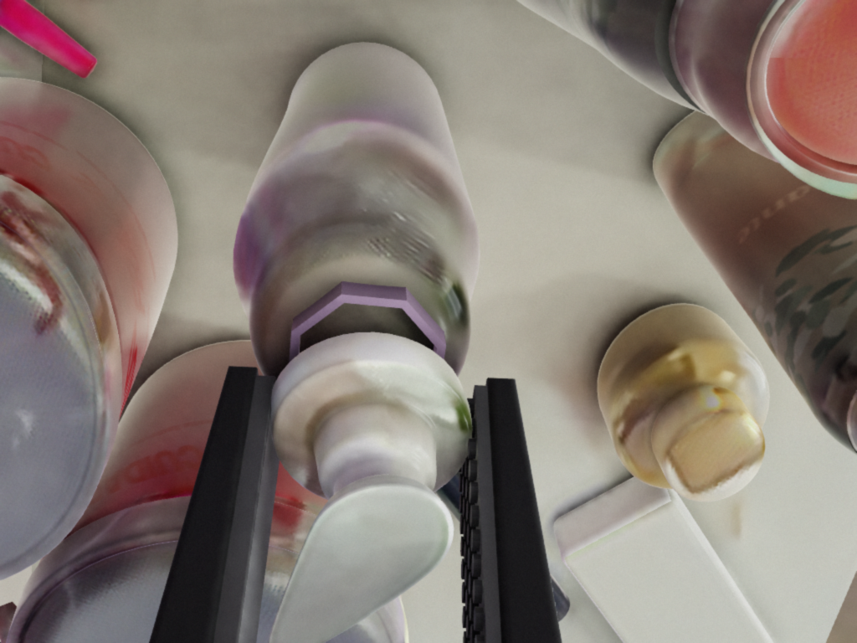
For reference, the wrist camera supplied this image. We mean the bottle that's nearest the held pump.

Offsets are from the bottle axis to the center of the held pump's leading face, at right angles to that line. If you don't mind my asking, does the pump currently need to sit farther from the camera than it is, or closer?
closer
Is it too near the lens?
No
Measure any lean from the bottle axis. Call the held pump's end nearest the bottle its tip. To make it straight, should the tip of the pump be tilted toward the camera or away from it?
The tip should be tilted 11° away from the camera.
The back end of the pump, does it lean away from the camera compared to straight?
Yes
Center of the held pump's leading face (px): (368, 406)
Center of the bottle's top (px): (365, 366)
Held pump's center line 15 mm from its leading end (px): (369, 475)
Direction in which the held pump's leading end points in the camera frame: [-0.06, -0.60, 0.80]
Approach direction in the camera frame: [-0.06, -0.43, 0.90]
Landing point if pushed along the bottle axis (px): (368, 396)
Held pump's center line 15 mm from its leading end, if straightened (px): (369, 459)
